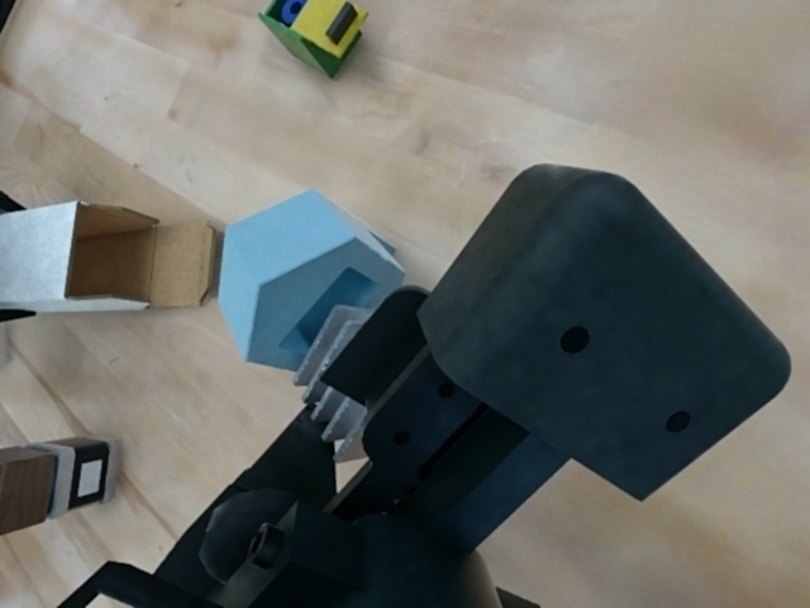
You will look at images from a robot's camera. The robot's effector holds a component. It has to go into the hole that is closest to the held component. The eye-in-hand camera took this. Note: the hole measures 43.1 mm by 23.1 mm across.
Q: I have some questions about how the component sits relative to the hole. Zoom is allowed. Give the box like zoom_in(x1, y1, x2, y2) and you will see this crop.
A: zoom_in(230, 270, 430, 470)
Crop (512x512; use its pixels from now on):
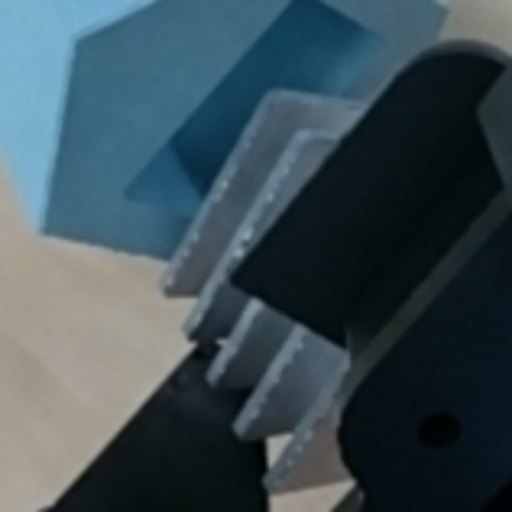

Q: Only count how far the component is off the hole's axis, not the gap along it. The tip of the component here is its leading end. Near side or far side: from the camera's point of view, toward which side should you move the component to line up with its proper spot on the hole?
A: Near side

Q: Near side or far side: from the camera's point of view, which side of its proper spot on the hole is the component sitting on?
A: Far side

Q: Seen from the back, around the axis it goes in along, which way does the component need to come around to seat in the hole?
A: Clockwise

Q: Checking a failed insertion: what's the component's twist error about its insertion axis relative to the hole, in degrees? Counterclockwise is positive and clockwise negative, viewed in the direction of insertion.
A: 14°

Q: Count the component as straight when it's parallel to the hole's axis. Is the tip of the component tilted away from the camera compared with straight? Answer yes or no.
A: yes

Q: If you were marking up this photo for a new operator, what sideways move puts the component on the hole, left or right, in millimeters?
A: Right, 6.2 mm

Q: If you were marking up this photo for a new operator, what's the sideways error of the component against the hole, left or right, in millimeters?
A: Left, 6.2 mm

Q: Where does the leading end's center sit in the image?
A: (263, 195)

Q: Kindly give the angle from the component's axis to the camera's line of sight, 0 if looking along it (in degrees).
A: 52

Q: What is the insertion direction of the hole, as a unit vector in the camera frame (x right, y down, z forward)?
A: [-0.54, -0.63, 0.56]

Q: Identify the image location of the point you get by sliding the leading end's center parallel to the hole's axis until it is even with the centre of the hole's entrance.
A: (254, 181)

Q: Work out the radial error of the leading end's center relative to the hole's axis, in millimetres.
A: 15.3
